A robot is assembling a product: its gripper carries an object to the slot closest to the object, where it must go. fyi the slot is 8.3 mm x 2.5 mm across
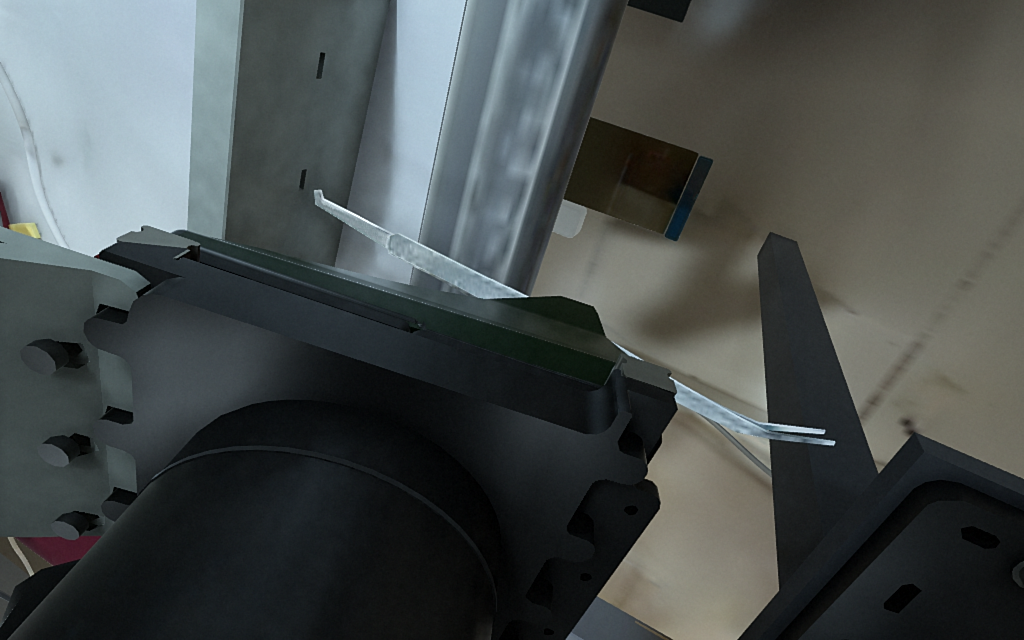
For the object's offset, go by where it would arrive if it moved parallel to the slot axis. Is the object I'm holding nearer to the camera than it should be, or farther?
It's farther than it should be.
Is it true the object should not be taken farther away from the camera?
Yes
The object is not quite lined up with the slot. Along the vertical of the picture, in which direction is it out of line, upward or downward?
Downward
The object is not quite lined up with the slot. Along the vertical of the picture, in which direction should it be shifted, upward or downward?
Upward
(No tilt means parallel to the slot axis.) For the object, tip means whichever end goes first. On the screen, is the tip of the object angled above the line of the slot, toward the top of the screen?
No
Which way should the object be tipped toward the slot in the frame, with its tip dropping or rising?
rising
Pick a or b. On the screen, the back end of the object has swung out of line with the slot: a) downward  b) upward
b
